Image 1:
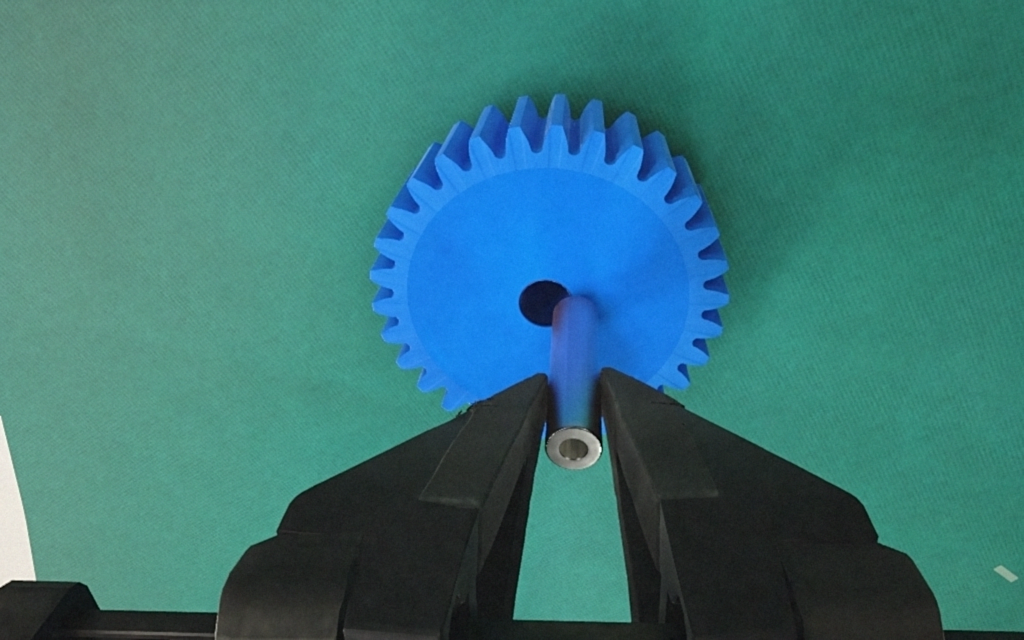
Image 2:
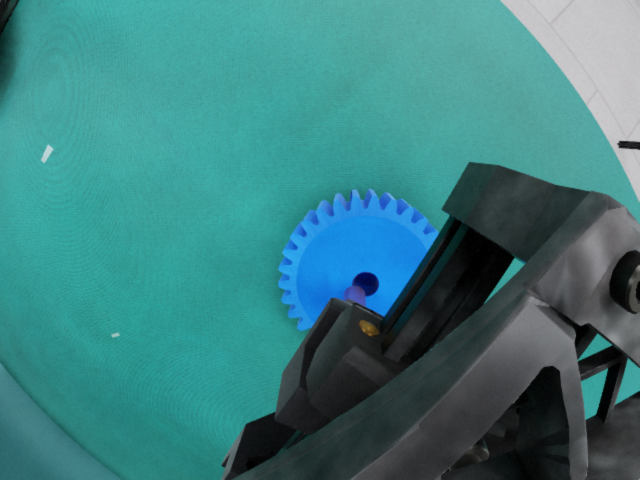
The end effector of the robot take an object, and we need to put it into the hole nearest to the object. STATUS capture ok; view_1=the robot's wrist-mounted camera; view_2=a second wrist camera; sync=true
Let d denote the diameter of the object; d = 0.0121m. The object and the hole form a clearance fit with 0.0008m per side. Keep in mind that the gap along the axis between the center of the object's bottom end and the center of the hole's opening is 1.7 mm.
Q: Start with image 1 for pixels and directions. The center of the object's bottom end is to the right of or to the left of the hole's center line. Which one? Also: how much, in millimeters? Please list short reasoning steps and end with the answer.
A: Leading end at [575, 314], hole at [545, 303]
Gap along the axis ≈ 1.7 mm
Pushed straight in, it lands at [575, 311]
Its miss has a component of 30.0 px to the right
Scale that way ≈ 3.67 px/mm
Offset = 30.0 / 3.67 = 8.2 mm
=> right, 8.2 mm
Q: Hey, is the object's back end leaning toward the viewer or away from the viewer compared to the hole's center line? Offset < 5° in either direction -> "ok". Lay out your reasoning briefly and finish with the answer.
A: If it were straight, the object would be seen about 30° from end-on
It's seen about 32° from end-on
Its back end leans 32 - 30 = 2° away from the viewer, so its leading end points toward the viewer
=> ok
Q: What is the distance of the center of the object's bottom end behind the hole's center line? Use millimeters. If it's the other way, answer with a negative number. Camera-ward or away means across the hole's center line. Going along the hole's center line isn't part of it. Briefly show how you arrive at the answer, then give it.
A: Image 1: leading end at [575, 314], hole at [545, 303]
Image 2: leading end at [354, 295], hole at [365, 284]
Let g be the gap along the axis, d the offset away from image 1's camera, and s the offset to the right in image 1
s ≈ 8.2 mm
In image 1 it looks 2.1 mm out along the axis: 0.49 g + 0.87 d - 0.04 s = 2.1
In image 2 it looks 5.2 mm out along the axis: 0.39 g - 0.61 d + 0.69 s = 5.2
Solving: g = 1.7 mm, d = 1.8 mm
=> 1.8
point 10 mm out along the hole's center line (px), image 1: [544, 322]
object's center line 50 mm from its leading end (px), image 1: [573, 438]
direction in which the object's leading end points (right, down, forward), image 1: [0.08, -0.53, 0.84]
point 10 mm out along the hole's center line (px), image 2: [366, 291]
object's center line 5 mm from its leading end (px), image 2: [354, 299]
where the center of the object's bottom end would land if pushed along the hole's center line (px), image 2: [354, 294]
